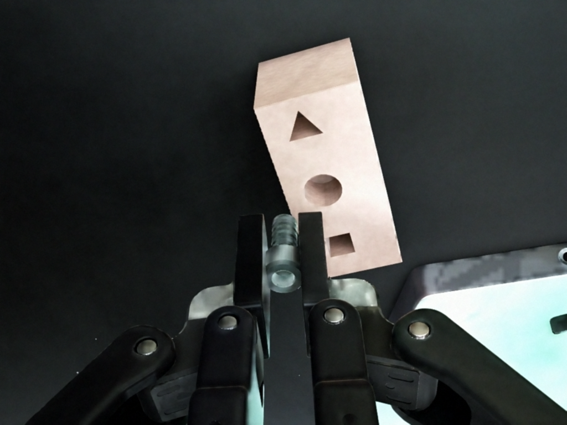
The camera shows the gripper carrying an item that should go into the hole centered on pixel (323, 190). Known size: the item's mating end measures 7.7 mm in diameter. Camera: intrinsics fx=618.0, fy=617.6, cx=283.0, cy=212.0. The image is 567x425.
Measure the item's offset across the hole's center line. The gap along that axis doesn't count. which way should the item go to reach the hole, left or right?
right
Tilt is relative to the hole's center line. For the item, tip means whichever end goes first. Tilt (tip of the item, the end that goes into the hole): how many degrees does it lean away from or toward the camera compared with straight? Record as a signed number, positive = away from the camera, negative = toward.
-2°
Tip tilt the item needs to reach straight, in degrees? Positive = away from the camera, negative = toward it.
+2°
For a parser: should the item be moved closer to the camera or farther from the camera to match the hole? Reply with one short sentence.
It should be moved farther from the camera.
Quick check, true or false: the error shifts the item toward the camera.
True
